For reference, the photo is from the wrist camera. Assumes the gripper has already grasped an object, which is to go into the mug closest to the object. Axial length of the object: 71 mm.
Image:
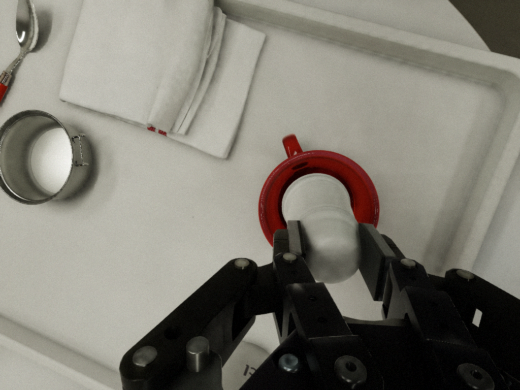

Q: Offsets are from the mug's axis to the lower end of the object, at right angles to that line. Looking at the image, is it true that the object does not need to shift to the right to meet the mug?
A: No
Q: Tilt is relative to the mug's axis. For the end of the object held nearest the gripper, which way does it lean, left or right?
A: right
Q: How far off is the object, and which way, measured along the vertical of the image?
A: 5 mm toward the top
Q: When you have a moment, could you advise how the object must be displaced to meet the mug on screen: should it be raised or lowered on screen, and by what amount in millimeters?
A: Lowered, 5 mm
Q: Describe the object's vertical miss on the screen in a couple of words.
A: Too far up
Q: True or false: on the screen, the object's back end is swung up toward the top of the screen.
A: False
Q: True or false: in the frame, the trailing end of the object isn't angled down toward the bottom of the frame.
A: False
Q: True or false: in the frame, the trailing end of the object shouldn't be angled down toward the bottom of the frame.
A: True
